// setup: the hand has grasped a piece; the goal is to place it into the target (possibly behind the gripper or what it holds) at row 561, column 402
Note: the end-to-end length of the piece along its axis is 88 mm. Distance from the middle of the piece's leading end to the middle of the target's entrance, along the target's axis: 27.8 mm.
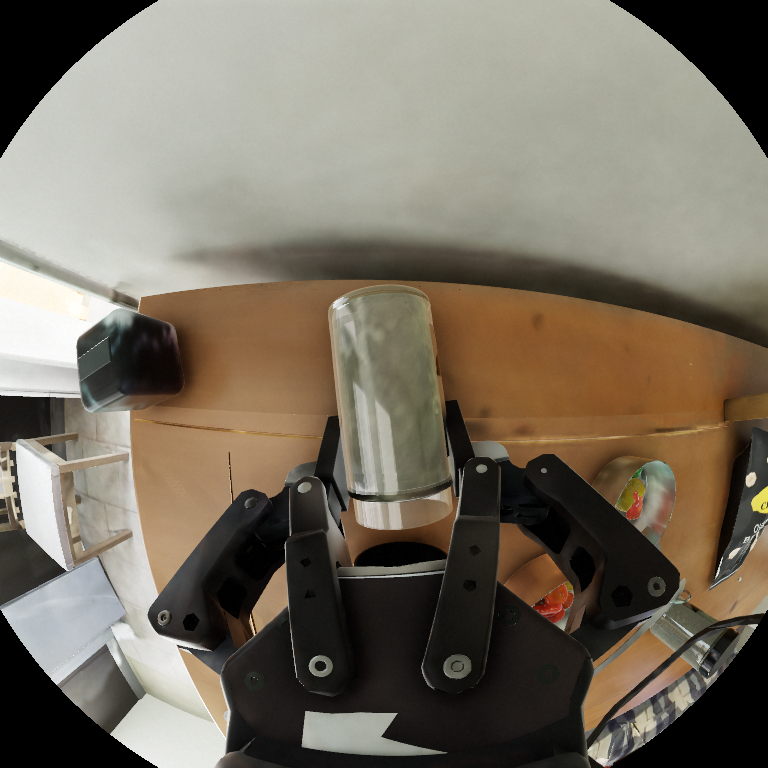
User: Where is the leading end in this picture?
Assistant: [404, 512]

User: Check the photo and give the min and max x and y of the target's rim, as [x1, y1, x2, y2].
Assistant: [356, 542, 448, 585]

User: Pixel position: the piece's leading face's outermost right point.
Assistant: [452, 505]

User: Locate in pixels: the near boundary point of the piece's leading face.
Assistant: [404, 529]

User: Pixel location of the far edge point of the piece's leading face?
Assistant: [404, 499]

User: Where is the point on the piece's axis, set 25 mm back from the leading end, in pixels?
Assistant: [397, 453]

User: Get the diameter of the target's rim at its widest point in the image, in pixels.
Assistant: 92

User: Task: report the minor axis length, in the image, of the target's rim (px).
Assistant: 44

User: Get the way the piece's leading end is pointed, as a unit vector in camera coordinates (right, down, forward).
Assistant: [0.12, 0.99, -0.11]

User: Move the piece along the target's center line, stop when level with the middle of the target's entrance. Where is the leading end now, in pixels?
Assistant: [404, 568]

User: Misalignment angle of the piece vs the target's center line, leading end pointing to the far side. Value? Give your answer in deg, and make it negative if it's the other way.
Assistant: -3

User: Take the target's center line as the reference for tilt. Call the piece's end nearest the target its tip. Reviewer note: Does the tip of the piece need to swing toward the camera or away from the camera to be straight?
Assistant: The tip needs to swing 3° away from the camera.

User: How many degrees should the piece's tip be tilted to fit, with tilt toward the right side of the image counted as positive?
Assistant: -6°

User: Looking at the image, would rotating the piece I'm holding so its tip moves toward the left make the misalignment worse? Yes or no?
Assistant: No

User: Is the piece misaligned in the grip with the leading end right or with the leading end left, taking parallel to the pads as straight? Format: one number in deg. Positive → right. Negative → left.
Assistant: -1

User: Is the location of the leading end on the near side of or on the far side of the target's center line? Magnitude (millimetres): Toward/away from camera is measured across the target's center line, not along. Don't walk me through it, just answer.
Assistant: 7 mm to the near side

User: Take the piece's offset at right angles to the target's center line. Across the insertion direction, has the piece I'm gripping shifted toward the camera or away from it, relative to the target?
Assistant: It has shifted toward the camera.

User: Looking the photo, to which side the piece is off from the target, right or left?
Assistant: Right

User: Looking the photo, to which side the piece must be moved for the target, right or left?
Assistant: Left
